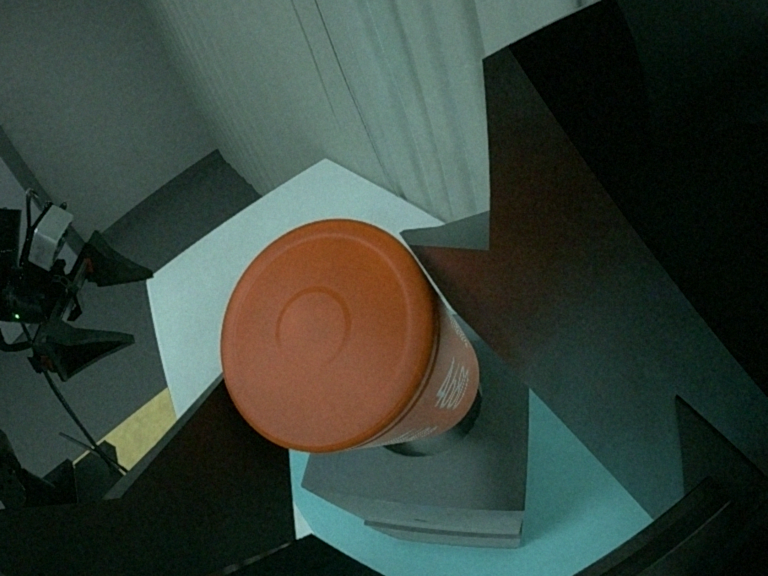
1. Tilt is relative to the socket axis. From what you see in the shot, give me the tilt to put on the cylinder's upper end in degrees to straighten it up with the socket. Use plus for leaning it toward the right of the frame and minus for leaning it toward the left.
10.7°
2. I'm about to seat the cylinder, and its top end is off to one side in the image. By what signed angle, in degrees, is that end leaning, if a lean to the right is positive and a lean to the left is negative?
-10.7°
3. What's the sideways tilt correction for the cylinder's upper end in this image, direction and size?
Right, 10.7°
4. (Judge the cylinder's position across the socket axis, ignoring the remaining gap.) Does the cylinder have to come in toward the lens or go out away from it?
out
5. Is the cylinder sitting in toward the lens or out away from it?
in
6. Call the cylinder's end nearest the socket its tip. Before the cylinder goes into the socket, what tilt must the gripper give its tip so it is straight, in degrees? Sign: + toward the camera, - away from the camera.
+20.0°
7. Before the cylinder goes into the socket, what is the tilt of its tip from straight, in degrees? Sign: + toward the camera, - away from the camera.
-20.0°
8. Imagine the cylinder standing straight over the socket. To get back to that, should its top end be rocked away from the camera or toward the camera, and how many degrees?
Away from the camera, 20.0 degrees.
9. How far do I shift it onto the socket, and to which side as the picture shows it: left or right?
2.0 mm to the left
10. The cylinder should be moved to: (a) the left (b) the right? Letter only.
a
